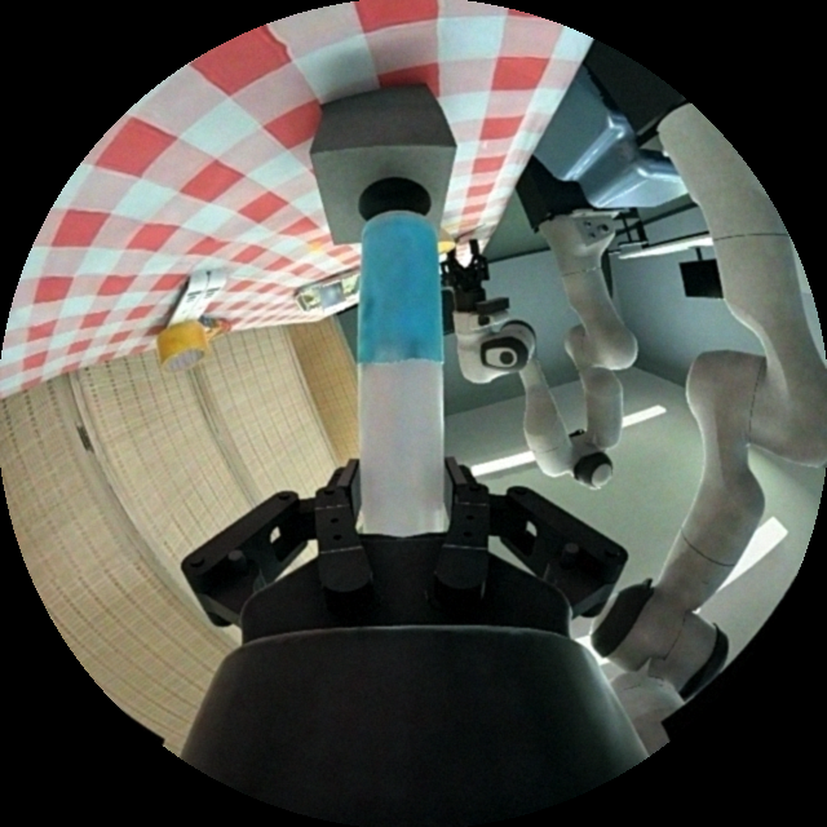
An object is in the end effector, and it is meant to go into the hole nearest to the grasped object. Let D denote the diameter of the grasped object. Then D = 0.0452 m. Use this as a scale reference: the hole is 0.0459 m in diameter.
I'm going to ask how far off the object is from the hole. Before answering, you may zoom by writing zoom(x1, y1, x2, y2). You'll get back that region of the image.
zoom(140, 40, 640, 540)
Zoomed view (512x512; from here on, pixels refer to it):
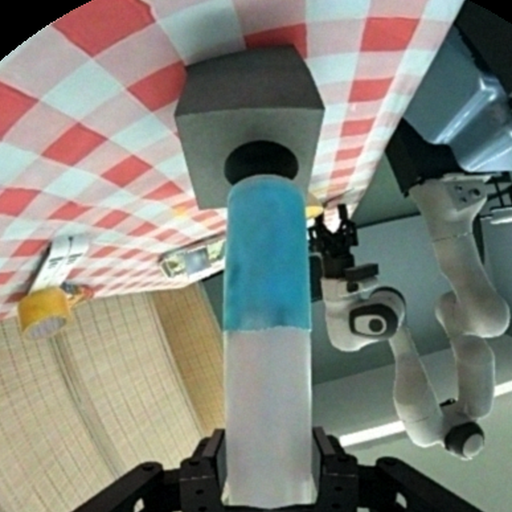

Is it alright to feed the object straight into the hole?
Not yet. Swing the object's back end 3° right and 7° toward the camera, pivoting on its leading end. Move the object 2.1 mm left and 5.1 mm toward the camera. Then guide it straight in.
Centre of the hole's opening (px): [261, 168]
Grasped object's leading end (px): [266, 194]
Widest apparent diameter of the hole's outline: 75 px
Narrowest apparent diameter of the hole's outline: 52 px
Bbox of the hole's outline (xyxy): [223, 140, 298, 192]
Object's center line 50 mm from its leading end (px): [266, 269]
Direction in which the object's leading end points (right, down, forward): [-0.02, -1.00, 0.00]
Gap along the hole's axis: 19.4 mm
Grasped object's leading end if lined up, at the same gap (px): [262, 189]
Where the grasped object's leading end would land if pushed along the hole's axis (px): [264, 174]
